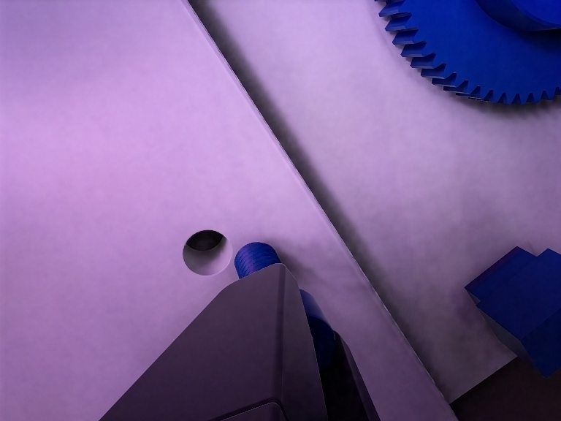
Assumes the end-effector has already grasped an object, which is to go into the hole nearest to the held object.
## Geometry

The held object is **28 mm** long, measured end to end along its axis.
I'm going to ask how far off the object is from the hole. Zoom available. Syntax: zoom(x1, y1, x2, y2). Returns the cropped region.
zoom(170, 140, 400, 370)
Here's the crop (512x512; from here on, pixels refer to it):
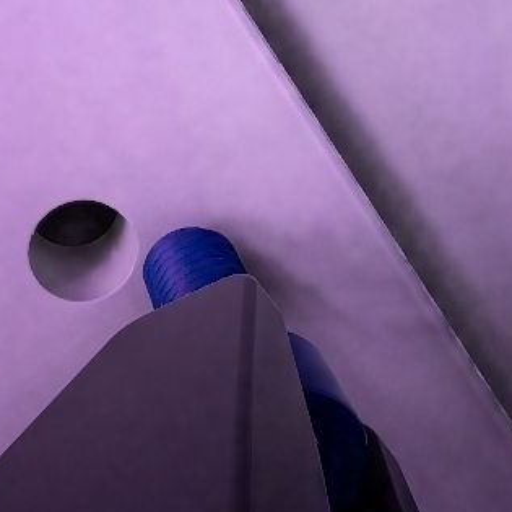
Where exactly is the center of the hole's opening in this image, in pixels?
(83, 252)
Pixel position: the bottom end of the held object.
(190, 266)
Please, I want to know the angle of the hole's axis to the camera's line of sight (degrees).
20
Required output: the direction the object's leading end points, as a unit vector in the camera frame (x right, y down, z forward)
[-0.25, -0.38, 0.89]
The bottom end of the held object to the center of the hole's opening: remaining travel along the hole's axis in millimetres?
2 mm
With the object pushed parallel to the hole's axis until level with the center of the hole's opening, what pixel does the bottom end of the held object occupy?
(185, 257)
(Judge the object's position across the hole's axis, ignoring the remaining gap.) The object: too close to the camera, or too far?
Too far
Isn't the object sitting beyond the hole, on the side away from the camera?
Yes
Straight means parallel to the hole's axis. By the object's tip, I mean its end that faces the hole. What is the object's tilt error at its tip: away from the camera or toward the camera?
The tip is off by 7° toward the camera.
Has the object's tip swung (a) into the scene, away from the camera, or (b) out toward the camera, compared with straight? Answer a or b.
b
